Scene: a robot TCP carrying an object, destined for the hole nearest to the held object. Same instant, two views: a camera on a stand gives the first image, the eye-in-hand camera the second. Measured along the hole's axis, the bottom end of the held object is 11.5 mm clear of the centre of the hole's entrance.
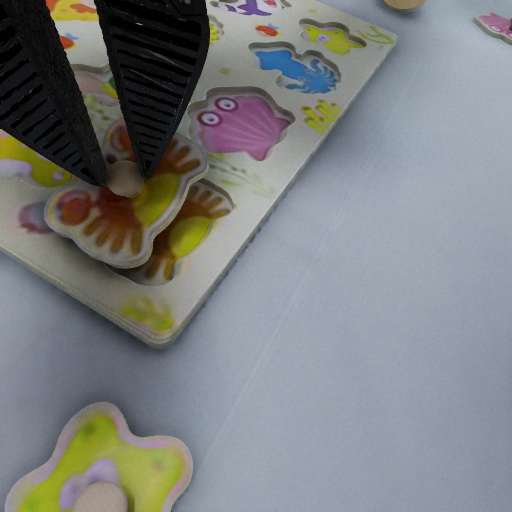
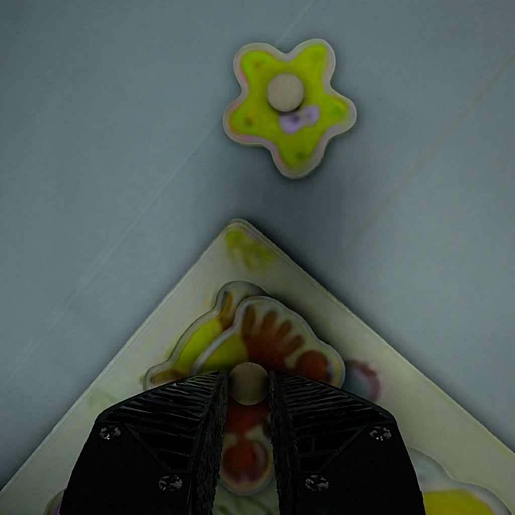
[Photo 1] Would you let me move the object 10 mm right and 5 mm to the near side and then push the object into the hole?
No. Swing the object's rear end 10 deg right and 13 deg to the far side, pivoting on its leading end. Twist it 4 deg clockwise, as seen from its rear end. Then make that move, and guide it straight in.
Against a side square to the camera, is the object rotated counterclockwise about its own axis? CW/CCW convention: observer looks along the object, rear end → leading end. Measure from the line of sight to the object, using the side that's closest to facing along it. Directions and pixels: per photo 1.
Yes
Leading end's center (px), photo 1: (130,189)
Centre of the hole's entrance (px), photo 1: (159,216)
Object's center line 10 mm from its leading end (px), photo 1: (122,175)
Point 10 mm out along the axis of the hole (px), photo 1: (157,200)
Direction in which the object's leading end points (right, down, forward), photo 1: [-0.04, 0.33, 0.94]
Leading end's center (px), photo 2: (252,392)
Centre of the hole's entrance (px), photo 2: (229,372)
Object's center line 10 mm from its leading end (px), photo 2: (252,390)
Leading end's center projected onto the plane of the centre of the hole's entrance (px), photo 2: (257,386)
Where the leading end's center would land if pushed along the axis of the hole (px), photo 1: (133,209)
